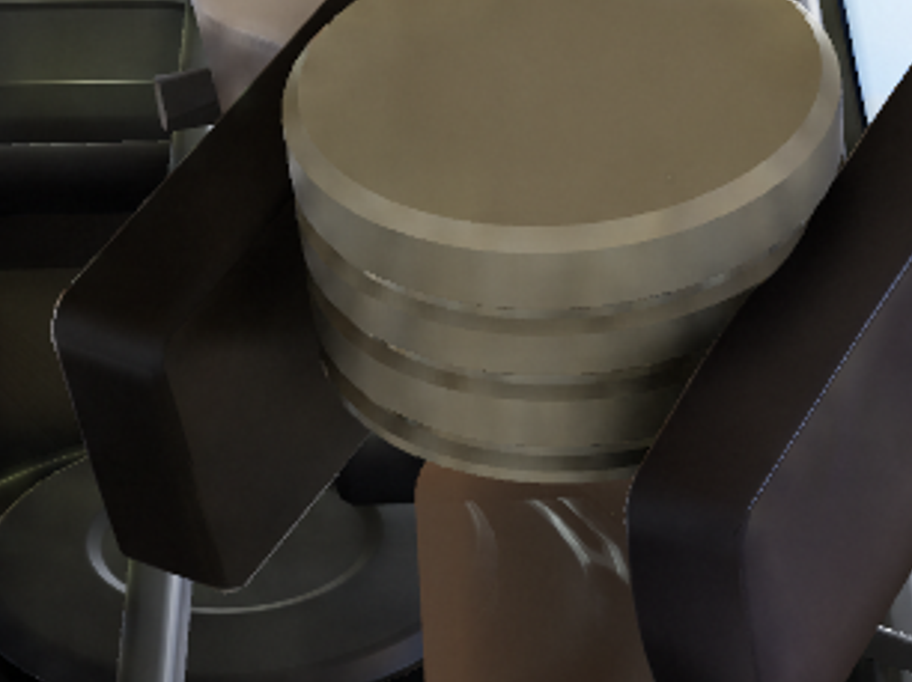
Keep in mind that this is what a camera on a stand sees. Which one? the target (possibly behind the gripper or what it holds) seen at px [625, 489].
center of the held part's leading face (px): (586, 318)
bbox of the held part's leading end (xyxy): [318, 166, 852, 485]
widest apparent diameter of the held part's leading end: 535 px
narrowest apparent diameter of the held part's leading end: 317 px
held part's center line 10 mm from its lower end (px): (571, 176)
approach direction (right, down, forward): [-0.05, 0.83, 0.55]
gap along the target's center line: 12.2 mm
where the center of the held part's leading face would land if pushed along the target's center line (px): (591, 498)
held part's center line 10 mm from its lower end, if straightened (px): (582, 163)
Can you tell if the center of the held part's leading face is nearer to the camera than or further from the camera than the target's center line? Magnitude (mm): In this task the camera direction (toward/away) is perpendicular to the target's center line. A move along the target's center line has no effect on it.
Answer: nearer, 1.0 mm
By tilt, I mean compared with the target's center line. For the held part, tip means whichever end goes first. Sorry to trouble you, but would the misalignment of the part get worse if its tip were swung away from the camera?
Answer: Yes
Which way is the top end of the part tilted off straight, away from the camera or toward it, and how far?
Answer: Toward the camera, 8 degrees
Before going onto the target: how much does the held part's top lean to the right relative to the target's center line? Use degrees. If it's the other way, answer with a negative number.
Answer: -4
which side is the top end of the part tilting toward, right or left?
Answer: left
